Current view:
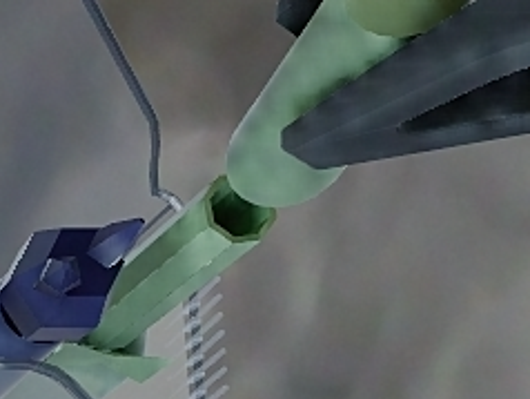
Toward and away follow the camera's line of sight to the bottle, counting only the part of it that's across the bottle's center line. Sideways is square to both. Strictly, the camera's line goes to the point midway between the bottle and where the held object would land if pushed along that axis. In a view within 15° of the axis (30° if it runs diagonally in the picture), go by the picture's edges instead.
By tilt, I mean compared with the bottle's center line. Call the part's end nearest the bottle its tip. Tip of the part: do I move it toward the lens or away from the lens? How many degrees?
Toward the lens, 18°

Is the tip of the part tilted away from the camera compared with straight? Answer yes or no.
yes

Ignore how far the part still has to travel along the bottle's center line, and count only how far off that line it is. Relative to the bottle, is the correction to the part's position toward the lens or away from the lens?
Away from the lens

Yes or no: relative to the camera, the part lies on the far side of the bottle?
No

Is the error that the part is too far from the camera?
No

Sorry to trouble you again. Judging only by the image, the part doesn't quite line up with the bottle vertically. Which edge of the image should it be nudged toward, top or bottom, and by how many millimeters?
Bottom, 2 mm

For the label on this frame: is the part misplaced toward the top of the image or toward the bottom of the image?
Top

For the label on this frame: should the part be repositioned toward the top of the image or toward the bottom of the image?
Bottom
